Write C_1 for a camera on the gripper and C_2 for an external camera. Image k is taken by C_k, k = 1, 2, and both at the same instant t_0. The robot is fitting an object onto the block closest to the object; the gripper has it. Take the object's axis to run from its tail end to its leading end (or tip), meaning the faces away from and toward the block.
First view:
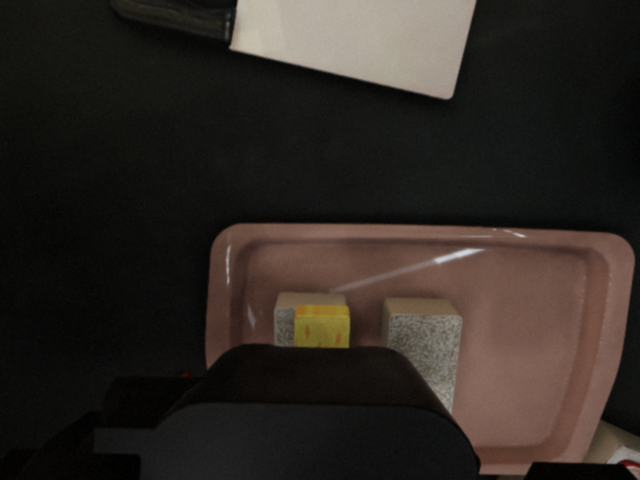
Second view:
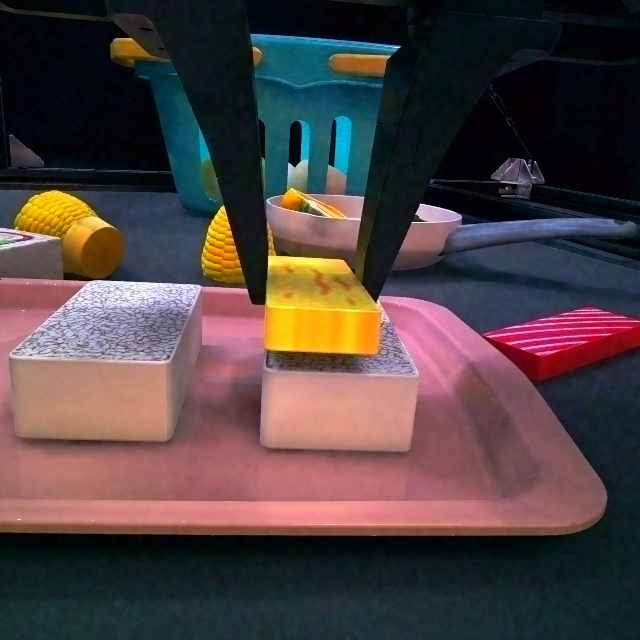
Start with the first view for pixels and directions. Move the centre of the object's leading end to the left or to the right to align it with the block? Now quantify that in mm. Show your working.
Leading end at (321, 370), block at (309, 370)
Gap along the axis ≈ 3.1 mm
Pushed straight on, it lands at (321, 366)
Its miss has a component of 11.9 px to the right
Scale that way ≈ 1.92 px/mm
Offset = 11.9 / 1.92 = 6.2 mm
Final answer: left, 6.2 mm
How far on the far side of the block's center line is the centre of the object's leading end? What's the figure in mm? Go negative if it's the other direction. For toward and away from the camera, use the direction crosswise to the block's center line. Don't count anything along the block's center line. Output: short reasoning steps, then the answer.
The first view: leading end at (321, 370), block at (309, 370)
The second view: leading end at (311, 314), block at (332, 323)
Let g be the gap along the axis, d the offset away from the first view's camera, and s the offset to the right in the first view
s ≈ 6.2 mm
In the first view it looks -0.3 mm out along the axis: 0.56 g + 0.83 d - 0.02 s = -0.3
In the second view it looks 2.1 mm out along the axis: 0.95 g + 0.31 d - 0.03 s = 2.1
Solving: g = 3.2 mm, d = -2.4 mm
Final answer: -2.4
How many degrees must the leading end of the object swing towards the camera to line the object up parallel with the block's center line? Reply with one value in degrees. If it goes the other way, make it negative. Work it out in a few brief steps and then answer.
Leading end at (321, 370)
10 mm back along its center line: (320, 383)
If it were straight, that would be at (321, 382)
The difference has a component of 1.3 px further from the camera
At about 1.79 px/mm, that's 1.3 / 1.79 = 0.7 mm
Its tail end leans asin(0.7 / 10) = 4° that way, so its leading end points nearer to the camera
Final answer: -4
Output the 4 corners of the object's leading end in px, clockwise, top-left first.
(295, 303), (349, 304), (344, 428), (296, 427)
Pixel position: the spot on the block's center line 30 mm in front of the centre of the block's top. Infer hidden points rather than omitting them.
(306, 410)
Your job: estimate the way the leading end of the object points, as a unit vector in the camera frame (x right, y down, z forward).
[0.02, -0.32, 0.95]
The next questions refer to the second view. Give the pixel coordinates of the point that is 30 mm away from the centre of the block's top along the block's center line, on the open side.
(339, 217)
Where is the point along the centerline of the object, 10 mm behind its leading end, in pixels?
(313, 279)
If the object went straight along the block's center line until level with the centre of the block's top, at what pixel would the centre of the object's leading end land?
(310, 325)
